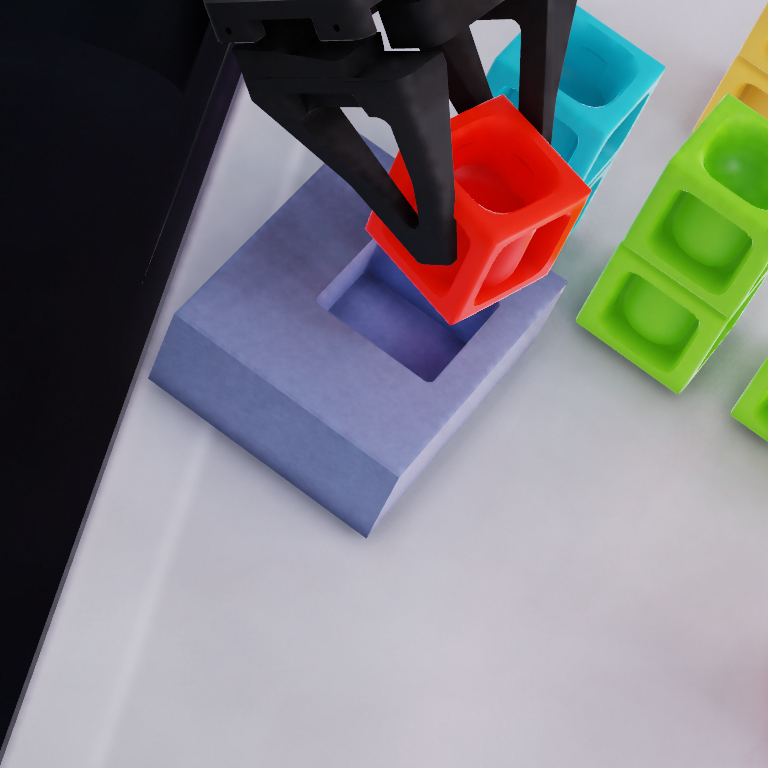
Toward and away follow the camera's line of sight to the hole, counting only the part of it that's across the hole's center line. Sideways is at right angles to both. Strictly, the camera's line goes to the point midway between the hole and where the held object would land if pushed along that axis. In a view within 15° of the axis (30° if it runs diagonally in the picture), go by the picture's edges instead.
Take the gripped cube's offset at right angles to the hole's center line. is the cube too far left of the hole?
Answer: no
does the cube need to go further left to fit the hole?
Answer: yes
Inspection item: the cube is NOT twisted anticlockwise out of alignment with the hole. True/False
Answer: True
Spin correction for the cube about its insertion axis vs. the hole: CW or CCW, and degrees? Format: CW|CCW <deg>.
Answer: CCW 17
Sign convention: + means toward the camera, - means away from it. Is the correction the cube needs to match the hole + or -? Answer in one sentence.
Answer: The correction is +.
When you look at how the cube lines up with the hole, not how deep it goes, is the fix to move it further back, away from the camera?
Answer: No
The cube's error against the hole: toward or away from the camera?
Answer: Away
